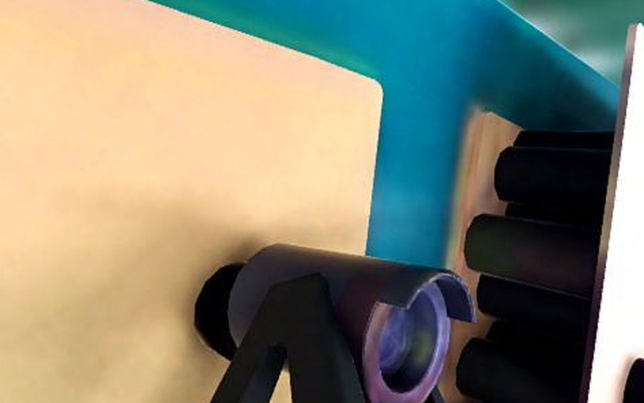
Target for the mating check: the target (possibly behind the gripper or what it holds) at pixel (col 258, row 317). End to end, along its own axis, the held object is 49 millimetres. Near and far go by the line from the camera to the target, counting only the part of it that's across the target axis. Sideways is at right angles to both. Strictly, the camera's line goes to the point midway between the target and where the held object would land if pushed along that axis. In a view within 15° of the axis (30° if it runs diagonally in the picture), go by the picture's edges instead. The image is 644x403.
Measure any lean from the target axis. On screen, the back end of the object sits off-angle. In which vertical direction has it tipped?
Up

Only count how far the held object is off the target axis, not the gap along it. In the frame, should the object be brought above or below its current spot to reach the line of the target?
Below

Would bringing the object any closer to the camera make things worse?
No

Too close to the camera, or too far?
Too far.
